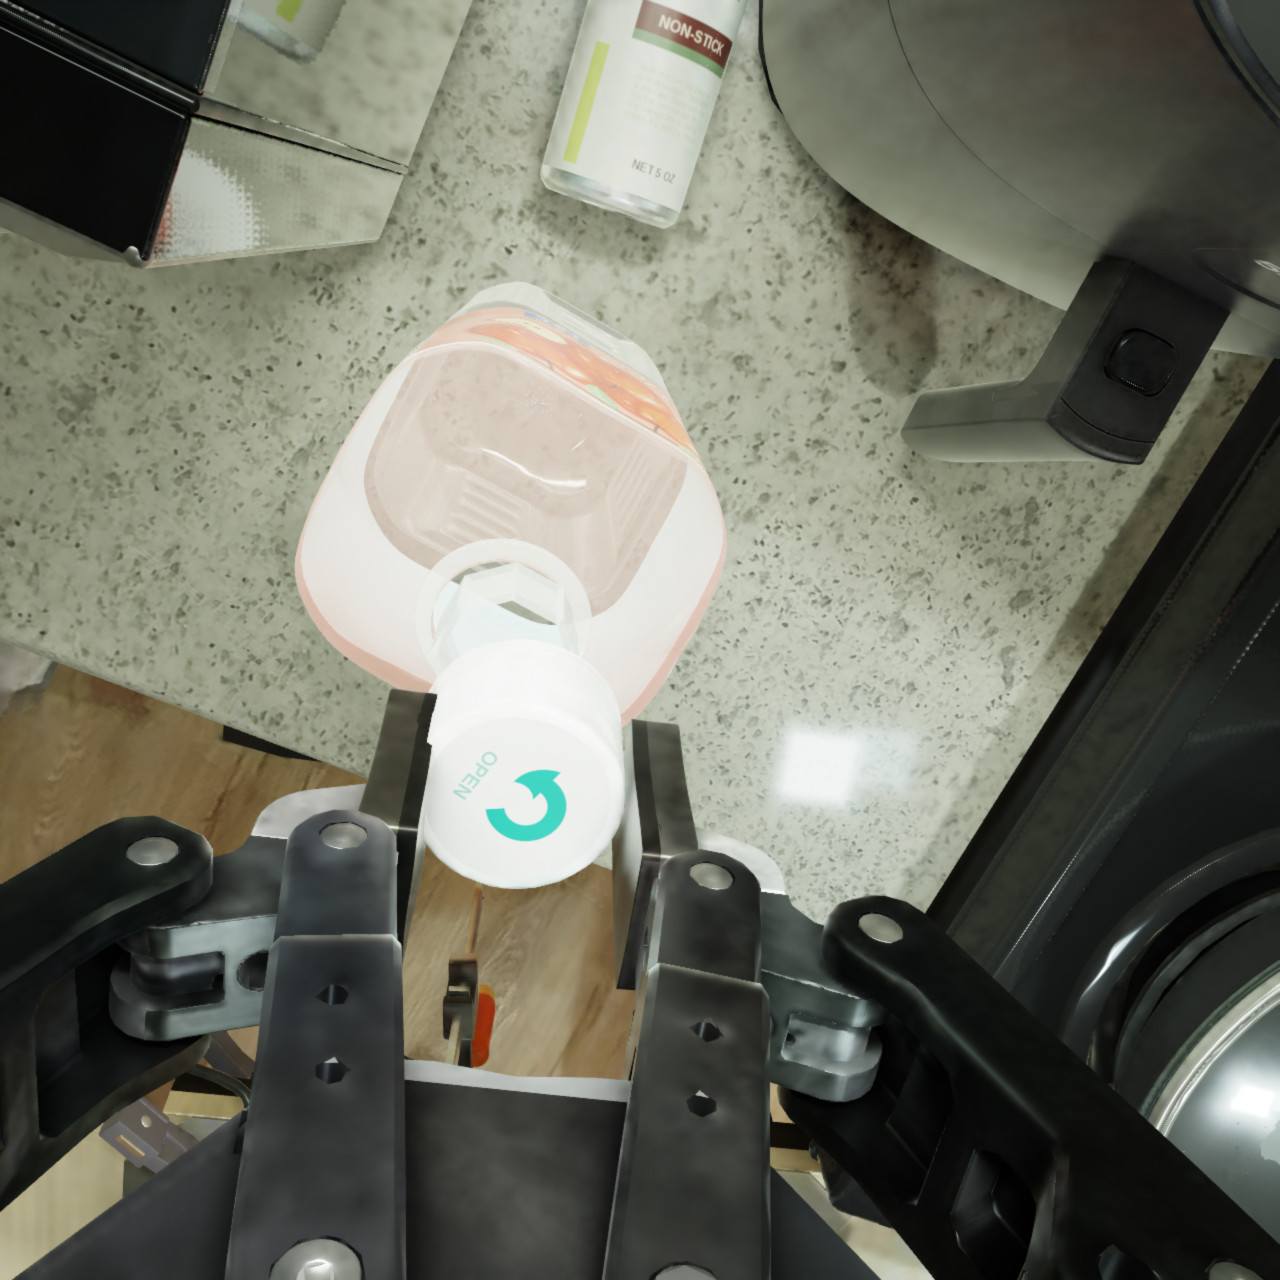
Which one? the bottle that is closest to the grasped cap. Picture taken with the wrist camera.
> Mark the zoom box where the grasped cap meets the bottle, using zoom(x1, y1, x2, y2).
zoom(380, 540, 710, 870)
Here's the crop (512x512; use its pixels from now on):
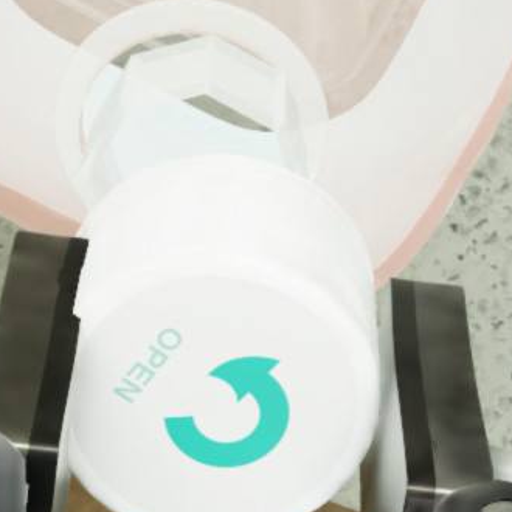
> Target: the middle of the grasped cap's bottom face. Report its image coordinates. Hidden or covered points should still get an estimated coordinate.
(220, 292)
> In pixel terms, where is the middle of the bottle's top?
(194, 191)
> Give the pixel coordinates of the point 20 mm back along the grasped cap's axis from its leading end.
(213, 387)
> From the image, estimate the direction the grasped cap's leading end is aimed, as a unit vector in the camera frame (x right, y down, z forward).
[-0.06, -0.36, 0.93]
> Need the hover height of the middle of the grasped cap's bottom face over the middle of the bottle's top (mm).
17.3 mm
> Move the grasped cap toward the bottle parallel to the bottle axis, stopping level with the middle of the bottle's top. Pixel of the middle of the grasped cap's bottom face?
(225, 226)
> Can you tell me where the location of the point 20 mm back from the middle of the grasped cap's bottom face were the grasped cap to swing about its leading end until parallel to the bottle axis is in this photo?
(213, 384)
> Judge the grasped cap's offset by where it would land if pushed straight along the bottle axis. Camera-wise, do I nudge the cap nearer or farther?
nearer
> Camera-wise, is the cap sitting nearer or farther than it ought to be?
farther
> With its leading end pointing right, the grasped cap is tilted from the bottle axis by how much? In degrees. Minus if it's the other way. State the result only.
0
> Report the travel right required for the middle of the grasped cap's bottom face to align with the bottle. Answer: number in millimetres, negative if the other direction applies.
-3.7
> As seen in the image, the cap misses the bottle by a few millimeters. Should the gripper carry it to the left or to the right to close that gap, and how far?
To the left, 3.7 mm
